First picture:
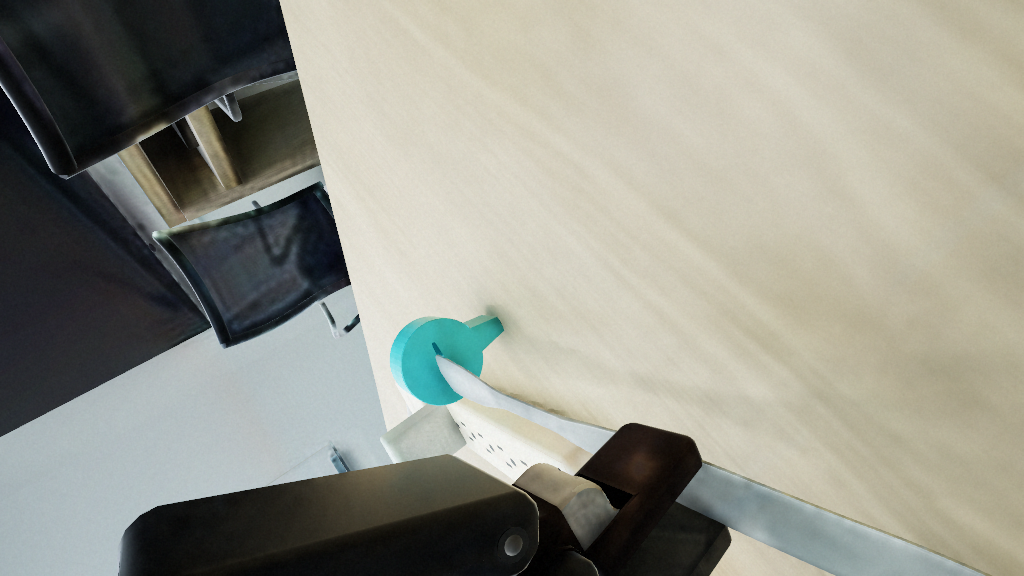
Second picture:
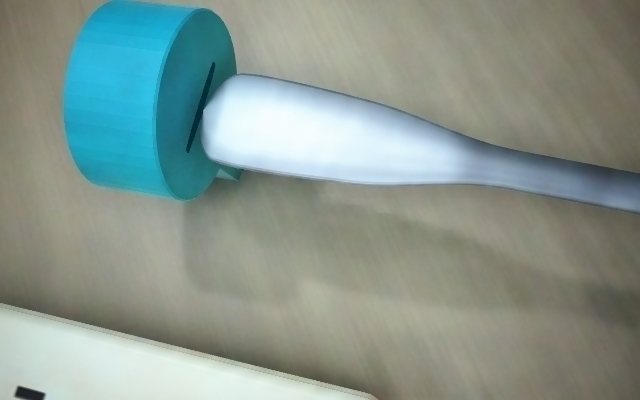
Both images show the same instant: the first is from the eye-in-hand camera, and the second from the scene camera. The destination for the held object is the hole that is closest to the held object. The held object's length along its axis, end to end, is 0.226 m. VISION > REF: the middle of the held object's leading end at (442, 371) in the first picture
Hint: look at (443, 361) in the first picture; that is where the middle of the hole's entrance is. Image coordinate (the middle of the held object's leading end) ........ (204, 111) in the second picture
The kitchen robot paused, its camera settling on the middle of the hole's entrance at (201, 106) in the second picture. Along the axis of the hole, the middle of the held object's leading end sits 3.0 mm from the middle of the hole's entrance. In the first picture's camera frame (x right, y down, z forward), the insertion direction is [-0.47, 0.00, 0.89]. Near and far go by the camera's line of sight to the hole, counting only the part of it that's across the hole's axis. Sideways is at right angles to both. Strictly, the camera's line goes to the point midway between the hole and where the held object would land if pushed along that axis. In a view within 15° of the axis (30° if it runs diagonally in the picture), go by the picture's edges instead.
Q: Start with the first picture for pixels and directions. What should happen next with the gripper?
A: Tilt the held object's back end 4 degrees nearer to the camera, pivoting on its leading end. Move the held object 5 mm toward the top of the picture. Then guide it straight in.
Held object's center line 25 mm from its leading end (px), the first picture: (463, 380)
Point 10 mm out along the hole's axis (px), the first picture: (451, 364)
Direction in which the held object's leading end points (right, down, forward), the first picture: [-0.51, -0.03, 0.86]
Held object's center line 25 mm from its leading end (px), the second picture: (309, 134)
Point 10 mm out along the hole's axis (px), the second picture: (241, 112)
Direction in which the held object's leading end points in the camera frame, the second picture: [-0.95, -0.23, 0.23]
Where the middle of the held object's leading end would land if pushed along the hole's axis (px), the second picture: (192, 109)
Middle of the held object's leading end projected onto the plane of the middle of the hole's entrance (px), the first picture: (440, 370)

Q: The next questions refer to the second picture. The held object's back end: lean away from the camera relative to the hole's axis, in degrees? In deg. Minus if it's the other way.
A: 0
